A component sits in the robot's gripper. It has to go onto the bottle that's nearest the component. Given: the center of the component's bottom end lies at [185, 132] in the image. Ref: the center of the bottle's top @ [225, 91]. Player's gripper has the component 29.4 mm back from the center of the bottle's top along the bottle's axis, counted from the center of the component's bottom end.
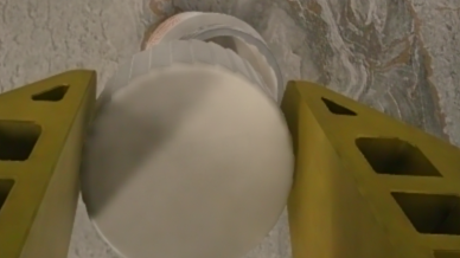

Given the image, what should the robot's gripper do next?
Tilt the component's back end 3 degrees to the right and 11 degrees toward the top of the picture, pivoting on its leading end. Move the component 14.6 mm to the right and 3.4 mm toward the top of the picture. Then push it straight on.

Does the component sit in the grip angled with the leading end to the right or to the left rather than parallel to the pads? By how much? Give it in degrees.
0 degrees

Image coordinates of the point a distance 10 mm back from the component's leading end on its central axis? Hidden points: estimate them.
[187, 155]

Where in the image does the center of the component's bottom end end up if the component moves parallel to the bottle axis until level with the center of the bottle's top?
[174, 105]

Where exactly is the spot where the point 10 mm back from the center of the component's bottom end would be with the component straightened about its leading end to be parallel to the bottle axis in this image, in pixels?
[190, 145]
